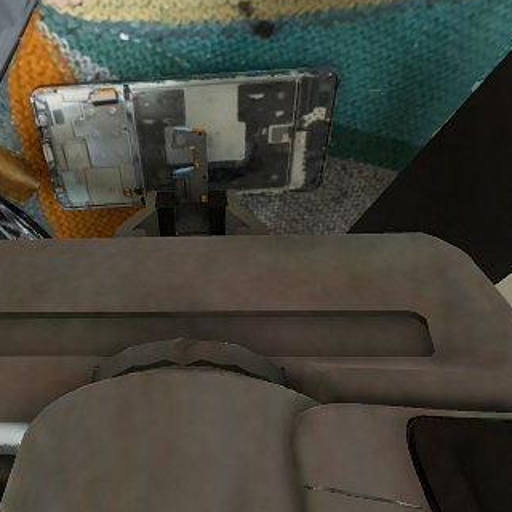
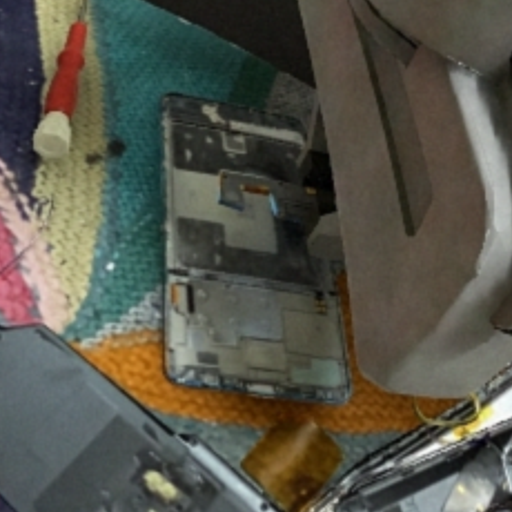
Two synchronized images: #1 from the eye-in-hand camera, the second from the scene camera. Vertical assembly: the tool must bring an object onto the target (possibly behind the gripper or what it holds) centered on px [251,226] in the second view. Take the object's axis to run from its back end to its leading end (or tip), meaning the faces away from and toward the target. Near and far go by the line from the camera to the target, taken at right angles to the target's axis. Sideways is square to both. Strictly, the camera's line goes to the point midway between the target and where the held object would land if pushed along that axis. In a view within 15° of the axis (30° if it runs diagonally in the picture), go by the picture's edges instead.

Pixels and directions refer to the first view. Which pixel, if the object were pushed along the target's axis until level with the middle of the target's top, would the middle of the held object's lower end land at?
(189, 166)

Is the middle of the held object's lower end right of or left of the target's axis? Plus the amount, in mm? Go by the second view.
11 mm right

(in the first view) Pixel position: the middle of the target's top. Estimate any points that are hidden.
(187, 146)

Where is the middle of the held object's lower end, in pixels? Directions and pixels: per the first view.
(191, 185)

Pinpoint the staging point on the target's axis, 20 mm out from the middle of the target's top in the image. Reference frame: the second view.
(267, 196)

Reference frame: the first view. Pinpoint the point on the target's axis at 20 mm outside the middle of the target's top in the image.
(189, 166)

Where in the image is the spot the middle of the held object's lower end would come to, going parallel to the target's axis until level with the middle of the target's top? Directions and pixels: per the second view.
(279, 230)

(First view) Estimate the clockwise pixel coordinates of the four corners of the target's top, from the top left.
(25, 87), (343, 67), (321, 194), (58, 211)

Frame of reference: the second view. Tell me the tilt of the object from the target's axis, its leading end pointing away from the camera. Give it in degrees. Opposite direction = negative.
3

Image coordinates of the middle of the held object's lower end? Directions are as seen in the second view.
(294, 204)

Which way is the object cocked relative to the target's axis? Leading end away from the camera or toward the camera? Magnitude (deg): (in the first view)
1° away
